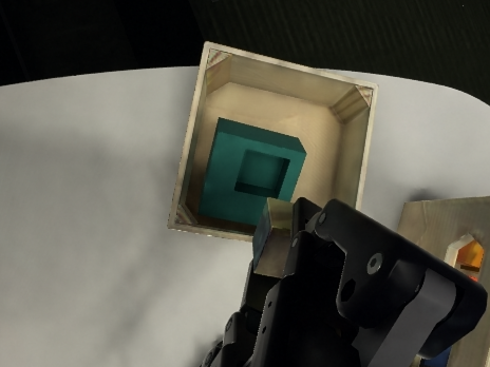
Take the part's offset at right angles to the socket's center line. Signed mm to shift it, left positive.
6.4 mm
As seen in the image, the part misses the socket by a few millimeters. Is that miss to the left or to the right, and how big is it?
To the right, 6.4 mm
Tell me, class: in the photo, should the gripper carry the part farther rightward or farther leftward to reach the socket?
It should carry it farther leftward.
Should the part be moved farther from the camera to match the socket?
No
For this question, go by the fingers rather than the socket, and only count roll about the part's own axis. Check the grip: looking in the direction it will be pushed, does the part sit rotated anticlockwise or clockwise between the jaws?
It sits rotated anticlockwise between the jaws.
